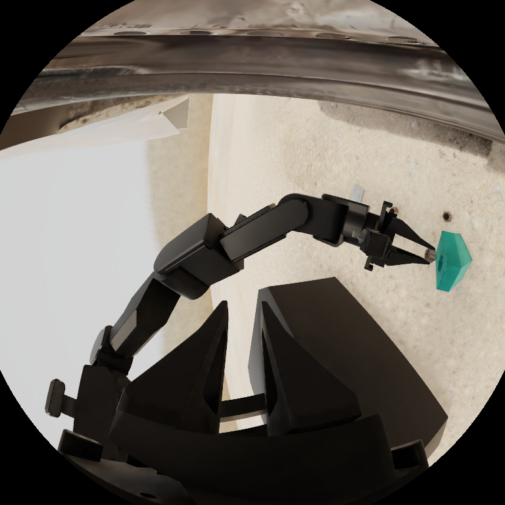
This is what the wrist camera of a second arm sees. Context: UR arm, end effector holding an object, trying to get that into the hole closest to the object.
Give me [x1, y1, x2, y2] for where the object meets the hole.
[380, 210, 480, 310]
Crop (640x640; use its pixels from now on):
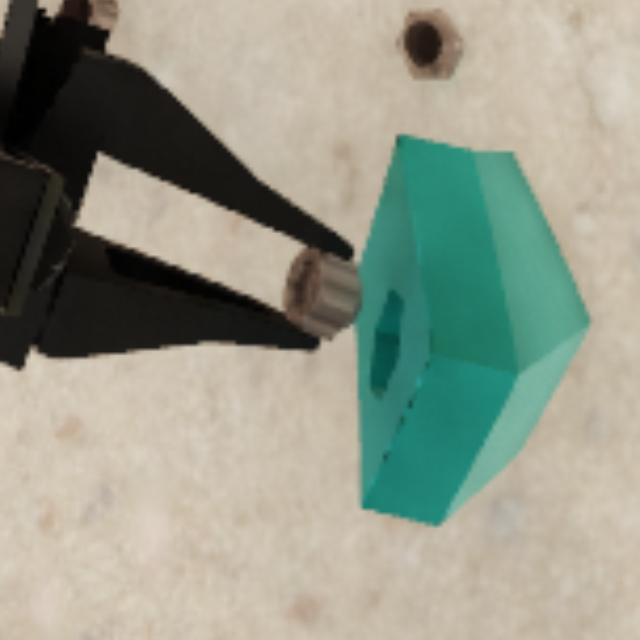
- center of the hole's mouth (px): (386, 344)
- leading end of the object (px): (349, 302)
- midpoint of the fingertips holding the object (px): (332, 295)
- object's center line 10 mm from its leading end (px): (319, 290)
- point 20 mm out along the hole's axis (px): (315, 327)
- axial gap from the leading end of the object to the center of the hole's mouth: 10.6 mm
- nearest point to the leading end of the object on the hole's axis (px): (348, 335)
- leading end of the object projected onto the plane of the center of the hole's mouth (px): (385, 310)
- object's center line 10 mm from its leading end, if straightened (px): (313, 294)

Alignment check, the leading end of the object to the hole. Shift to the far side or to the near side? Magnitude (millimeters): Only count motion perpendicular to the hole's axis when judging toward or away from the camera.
Hard to tell from this view: probably between 14.0 mm to the near side and 3.0 mm to the far side. A closer look or another angle would help.

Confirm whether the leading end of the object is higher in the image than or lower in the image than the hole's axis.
higher

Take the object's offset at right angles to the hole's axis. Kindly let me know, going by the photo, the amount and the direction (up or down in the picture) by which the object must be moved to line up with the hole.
Down, 7.6 mm

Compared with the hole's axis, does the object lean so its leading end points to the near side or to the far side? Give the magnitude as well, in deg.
19° to the far side

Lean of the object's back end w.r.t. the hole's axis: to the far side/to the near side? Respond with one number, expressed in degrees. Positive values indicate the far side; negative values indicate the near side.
-19

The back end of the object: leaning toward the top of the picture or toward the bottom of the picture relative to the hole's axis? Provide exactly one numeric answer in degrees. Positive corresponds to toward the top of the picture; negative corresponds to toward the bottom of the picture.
6
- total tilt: 20°
